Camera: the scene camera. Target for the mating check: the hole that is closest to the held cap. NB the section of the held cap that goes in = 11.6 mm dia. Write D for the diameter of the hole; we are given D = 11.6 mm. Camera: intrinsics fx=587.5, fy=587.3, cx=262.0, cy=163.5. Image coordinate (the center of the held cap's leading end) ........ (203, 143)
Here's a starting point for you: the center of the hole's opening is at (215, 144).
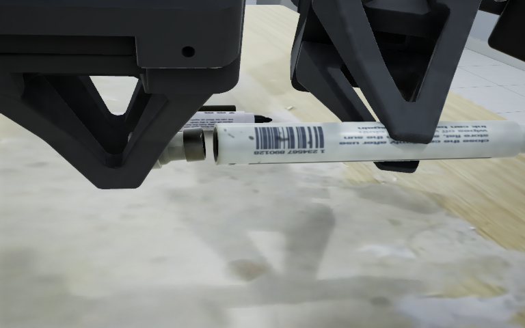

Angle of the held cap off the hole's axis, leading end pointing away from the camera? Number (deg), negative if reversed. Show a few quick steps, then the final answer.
If it were straight, the held cap would be seen about 83° from end-on
It's seen about 95° from end-on
Its back end leans 95 - 83 = 12° away from the camera, so its leading end points toward the camera
Final answer: -12
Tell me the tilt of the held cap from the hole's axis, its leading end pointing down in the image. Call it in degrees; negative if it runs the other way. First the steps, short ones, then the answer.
Leading end at (203, 143)
10 mm back along its center line: (174, 146)
If it were straight, that would be at (174, 144)
The difference has a component of 2.5 px down in the image
At about 2.95 px/mm, that's 2.5 / 2.95 = 0.8 mm
Its back end leans asin(0.8 / 10) = 5° that way, so its leading end points up in the image
Final answer: -5
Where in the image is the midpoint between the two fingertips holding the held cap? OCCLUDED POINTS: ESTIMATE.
(120, 169)
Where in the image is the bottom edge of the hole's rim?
(215, 162)
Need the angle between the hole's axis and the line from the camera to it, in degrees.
82 degrees
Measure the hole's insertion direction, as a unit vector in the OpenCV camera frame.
[0.98, -0.03, 0.21]
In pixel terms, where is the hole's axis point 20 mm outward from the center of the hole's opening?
(156, 145)
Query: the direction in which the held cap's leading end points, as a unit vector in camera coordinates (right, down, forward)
[0.99, -0.10, 0.02]
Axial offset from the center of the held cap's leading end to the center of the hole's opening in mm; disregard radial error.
4.0 mm
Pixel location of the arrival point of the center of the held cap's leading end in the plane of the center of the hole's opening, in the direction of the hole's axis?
(215, 143)
